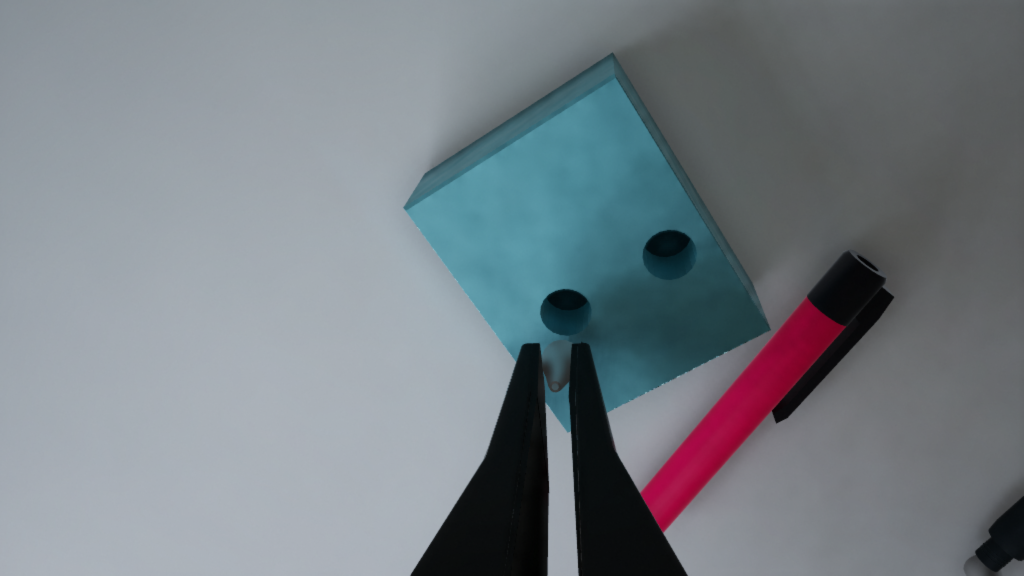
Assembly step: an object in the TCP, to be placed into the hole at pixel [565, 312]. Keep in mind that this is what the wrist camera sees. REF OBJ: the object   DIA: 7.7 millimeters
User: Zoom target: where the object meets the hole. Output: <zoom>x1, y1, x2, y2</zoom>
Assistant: <zoom>440, 230, 690, 480</zoom>
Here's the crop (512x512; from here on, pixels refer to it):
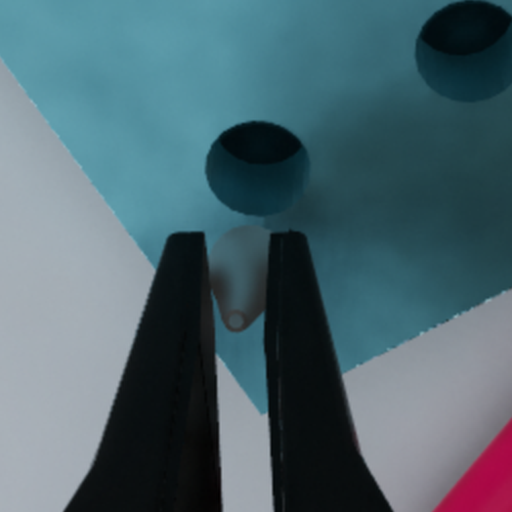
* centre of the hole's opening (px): [257, 169]
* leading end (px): [249, 265]
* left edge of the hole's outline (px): [204, 164]
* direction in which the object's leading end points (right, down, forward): [0.12, -0.16, 0.98]
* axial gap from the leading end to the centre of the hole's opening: 0.42 cm
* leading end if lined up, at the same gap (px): [256, 188]
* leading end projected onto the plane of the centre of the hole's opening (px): [251, 244]
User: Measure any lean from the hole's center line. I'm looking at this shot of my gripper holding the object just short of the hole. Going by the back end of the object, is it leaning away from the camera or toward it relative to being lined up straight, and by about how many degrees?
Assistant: Toward the camera, 15°
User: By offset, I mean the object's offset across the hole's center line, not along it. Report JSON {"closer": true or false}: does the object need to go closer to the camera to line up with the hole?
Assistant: {"closer": true}
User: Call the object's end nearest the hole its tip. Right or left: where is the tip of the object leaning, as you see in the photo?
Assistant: right
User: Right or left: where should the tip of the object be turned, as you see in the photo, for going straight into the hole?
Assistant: left
